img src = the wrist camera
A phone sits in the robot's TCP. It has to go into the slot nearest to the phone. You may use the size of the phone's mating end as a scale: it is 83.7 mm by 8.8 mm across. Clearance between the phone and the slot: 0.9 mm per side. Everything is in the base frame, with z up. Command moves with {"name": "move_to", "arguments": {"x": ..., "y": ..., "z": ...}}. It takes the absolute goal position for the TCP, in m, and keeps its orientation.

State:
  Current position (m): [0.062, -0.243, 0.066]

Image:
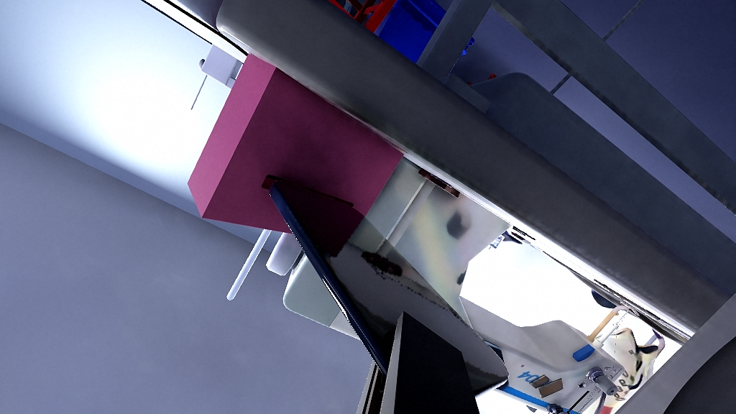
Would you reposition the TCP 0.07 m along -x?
{"name": "move_to", "arguments": {"x": -0.008, "y": -0.243, "z": 0.066}}
